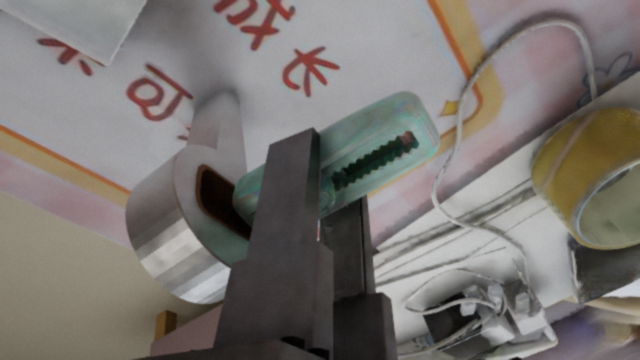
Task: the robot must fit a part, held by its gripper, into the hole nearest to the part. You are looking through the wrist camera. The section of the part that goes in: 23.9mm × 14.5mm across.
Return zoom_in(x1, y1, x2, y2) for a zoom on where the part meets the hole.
zoom_in(130, 0, 480, 350)
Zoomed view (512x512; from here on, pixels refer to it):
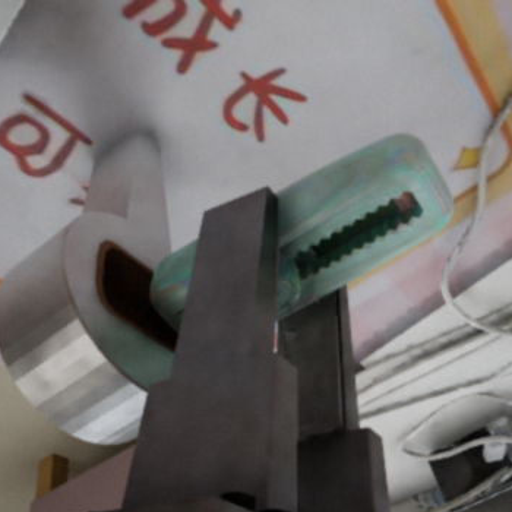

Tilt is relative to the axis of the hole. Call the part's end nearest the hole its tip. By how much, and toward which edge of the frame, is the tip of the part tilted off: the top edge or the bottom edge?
4° toward the top edge

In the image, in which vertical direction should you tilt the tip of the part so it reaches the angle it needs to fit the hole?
Down

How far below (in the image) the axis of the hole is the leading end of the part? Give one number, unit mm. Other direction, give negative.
5

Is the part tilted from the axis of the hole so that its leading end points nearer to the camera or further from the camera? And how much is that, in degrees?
further, 1 degree

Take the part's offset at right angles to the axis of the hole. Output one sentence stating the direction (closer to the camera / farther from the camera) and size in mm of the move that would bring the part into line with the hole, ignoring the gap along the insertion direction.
Move it 3 mm closer to the camera.

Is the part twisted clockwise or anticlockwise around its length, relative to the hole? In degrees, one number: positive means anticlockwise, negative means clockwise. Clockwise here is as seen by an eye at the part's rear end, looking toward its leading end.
-8

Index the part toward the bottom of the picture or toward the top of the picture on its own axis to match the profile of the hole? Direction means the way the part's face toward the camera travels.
down

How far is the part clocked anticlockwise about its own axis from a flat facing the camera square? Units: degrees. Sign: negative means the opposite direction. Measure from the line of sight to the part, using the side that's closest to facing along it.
33

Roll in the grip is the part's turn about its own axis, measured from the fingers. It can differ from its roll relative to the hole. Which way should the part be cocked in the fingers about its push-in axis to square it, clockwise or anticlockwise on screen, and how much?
anticlockwise, 12°

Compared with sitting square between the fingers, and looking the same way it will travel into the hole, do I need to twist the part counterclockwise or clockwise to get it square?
counterclockwise

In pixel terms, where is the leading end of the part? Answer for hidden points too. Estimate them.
(171, 314)

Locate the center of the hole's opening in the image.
(151, 302)

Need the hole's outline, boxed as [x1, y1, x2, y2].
[102, 247, 193, 355]

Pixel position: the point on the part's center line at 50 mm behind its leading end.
(353, 215)

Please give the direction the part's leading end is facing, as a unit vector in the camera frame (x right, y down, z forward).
[-0.84, 0.45, 0.32]

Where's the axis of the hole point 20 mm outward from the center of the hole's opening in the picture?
(216, 257)

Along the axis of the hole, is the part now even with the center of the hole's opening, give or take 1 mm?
yes

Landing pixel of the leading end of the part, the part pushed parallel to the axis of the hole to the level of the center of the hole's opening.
(168, 316)
